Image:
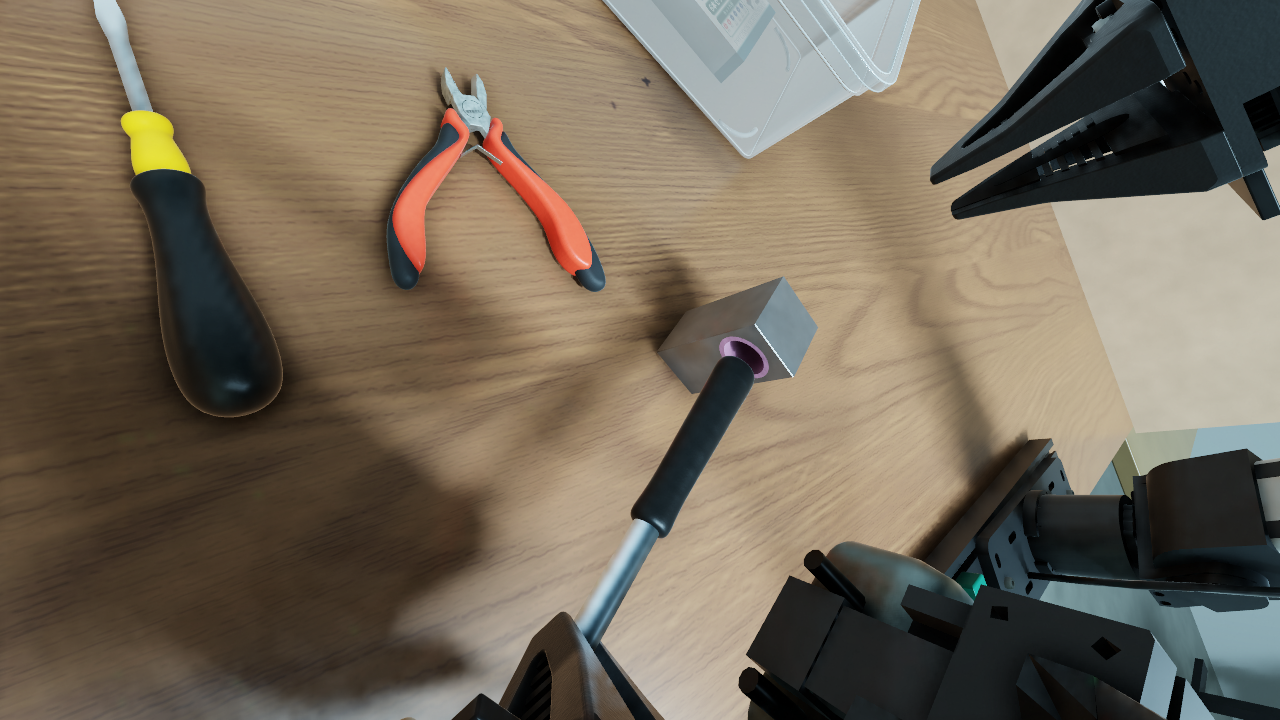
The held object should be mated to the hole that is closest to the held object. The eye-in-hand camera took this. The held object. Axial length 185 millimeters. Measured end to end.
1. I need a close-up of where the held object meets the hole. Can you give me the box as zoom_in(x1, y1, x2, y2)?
zoom_in(610, 280, 840, 510)
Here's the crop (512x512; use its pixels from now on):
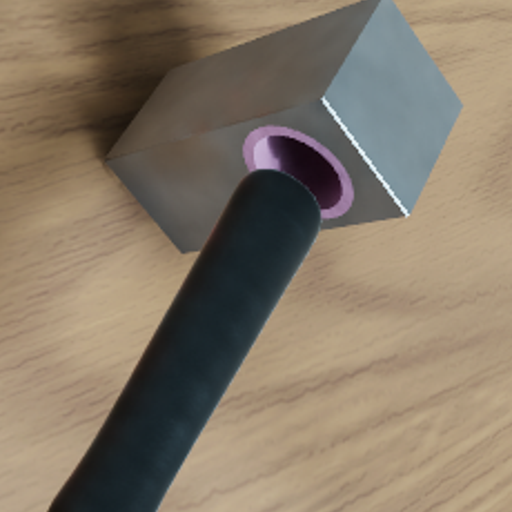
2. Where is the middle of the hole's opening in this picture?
[297, 173]
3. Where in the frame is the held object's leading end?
[286, 194]
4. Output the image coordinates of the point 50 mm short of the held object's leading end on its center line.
[175, 385]
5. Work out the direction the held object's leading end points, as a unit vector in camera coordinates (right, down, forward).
[0.50, -0.67, 0.55]
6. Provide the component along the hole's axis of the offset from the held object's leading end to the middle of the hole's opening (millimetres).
9.1 mm
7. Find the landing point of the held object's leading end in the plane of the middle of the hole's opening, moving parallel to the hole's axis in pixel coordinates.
[304, 164]
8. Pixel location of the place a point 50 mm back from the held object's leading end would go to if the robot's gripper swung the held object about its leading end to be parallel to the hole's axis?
[174, 386]
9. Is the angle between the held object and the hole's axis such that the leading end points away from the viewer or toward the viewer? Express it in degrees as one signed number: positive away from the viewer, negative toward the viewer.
1
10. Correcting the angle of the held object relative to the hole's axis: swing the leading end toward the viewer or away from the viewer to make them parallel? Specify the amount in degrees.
toward, 1°
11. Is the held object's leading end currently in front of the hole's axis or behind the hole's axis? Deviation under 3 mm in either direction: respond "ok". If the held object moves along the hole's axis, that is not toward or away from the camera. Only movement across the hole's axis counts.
in front
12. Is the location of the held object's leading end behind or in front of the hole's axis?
in front
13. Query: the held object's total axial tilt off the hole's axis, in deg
1°
